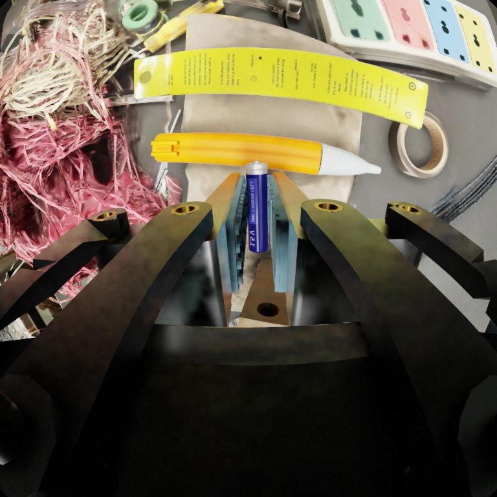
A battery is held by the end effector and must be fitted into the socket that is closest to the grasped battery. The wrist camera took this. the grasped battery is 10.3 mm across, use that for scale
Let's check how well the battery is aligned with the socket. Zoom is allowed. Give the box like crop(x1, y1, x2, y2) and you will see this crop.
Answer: crop(130, 110, 360, 340)
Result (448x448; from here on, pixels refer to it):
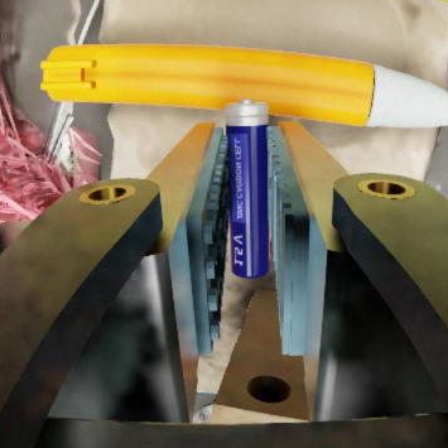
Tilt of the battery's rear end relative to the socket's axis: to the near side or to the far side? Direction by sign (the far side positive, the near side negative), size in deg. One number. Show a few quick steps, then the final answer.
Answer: Leading end at (250, 271)
30 mm back along its center line: (248, 158)
If it were straight, that would be at (263, 158)
The difference has a component of 0.4 px to the near side
At about 0.71 px/mm, that's 0.4 / 0.71 = 0.6 mm
Its rear end leans asin(0.6 / 30) = 1° that way, so its leading end points to the far side
Answer: -1
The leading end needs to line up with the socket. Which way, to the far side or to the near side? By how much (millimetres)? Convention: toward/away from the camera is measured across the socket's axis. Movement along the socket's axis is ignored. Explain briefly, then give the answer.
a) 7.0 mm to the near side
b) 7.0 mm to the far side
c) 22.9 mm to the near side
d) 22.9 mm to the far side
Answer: Leading end at (250, 271), socket at (268, 388)
Gap along the axis ≈ 32.2 mm
Pushed straight in, it lands at (239, 370)
Its miss has a component of 14.2 px to the far side
Scale that way ≈ 2.04 px/mm
Offset = 14.2 / 2.04 = 7.0 mm
Answer: a
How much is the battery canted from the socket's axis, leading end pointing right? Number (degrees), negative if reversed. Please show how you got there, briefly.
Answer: Leading end at (250, 271)
30 mm back along its center line: (248, 158)
If it were straight, that would be at (263, 158)
The difference has a component of 15.0 px left
At about 4.11 px/mm, that's 15.0 / 4.11 = 3.6 mm
Its rear end leans asin(3.6 / 30) = 7° that way, so its leading end points right
Answer: 7
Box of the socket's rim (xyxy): [246, 375, 290, 403]
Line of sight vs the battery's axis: 66°
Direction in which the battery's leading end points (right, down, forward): [0.04, 0.92, 0.40]
